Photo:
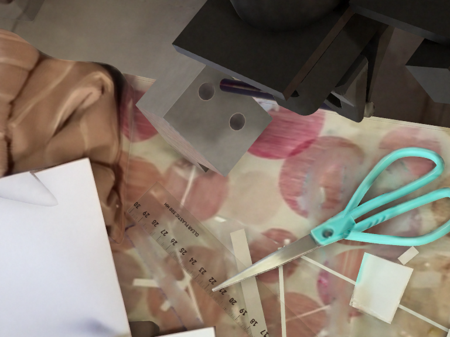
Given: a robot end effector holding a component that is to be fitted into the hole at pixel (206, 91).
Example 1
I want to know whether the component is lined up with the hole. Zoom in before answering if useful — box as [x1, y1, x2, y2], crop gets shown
[170, 30, 270, 130]
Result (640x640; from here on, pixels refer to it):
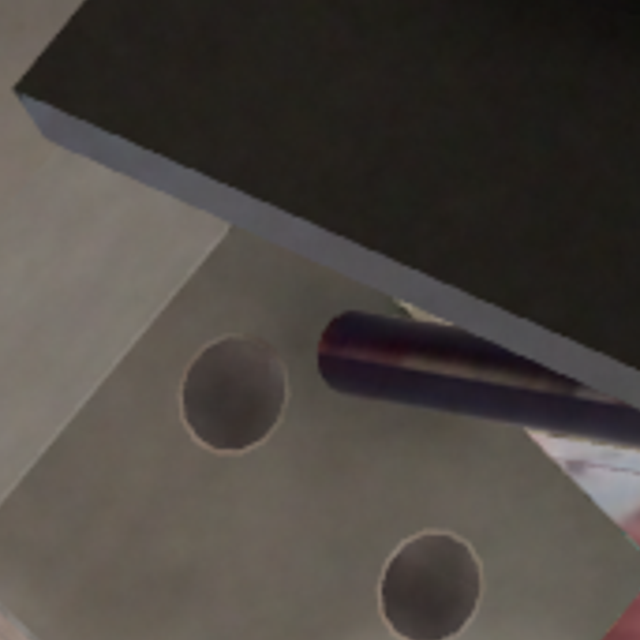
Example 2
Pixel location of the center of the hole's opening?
(234, 394)
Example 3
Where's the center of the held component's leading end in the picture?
(350, 352)
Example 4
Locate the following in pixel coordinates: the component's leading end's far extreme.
(384, 366)
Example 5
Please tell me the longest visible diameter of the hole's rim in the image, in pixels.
114 px
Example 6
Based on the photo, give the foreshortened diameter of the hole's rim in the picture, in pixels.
99 px
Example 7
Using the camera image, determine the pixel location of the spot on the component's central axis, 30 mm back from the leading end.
(525, 382)
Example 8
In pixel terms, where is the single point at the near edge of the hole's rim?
(186, 375)
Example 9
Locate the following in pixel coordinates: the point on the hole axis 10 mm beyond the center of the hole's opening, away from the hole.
(280, 412)
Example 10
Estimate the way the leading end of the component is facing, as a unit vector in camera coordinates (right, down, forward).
[-0.54, -0.16, 0.83]
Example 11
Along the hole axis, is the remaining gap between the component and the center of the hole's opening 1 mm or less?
no
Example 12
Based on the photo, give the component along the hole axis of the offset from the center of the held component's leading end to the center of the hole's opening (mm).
4.8 mm
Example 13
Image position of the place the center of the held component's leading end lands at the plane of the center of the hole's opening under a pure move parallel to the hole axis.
(328, 344)
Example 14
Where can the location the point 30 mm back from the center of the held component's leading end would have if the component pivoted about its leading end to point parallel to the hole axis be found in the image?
(499, 408)
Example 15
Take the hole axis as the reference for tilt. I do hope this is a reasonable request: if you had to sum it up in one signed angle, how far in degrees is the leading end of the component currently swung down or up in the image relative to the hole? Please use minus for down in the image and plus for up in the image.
-6°
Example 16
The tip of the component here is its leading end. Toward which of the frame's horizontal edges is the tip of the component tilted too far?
Toward the bottom edge
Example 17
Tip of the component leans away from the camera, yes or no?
No
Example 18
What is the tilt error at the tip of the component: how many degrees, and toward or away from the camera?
3° toward the camera
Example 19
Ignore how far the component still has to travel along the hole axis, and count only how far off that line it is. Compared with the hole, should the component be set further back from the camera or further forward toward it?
Further forward
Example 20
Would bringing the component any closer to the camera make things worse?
No
